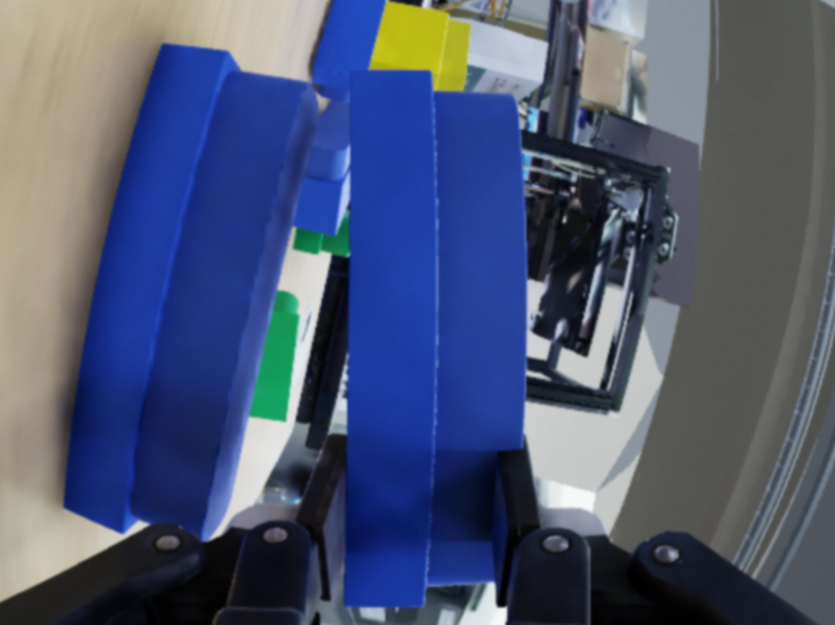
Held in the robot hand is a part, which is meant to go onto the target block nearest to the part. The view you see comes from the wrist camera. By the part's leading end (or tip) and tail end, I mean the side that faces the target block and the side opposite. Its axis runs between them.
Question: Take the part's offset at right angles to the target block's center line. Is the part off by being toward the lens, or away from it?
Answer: Toward the lens, 3.1 mm.
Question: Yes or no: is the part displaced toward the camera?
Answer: Yes
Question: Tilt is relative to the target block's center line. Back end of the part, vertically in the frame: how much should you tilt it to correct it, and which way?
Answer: 12.6°, down
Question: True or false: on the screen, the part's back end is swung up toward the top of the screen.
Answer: True
